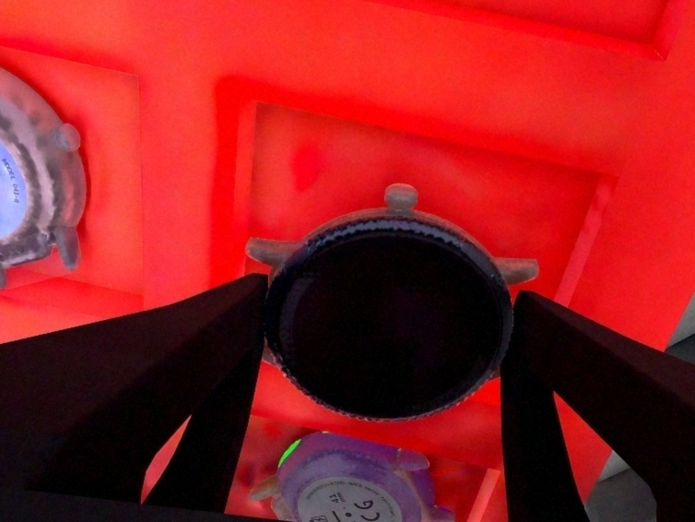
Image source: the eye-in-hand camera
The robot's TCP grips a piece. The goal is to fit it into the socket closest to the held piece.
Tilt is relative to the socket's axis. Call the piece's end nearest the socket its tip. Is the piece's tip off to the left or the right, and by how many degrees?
The left, 7°
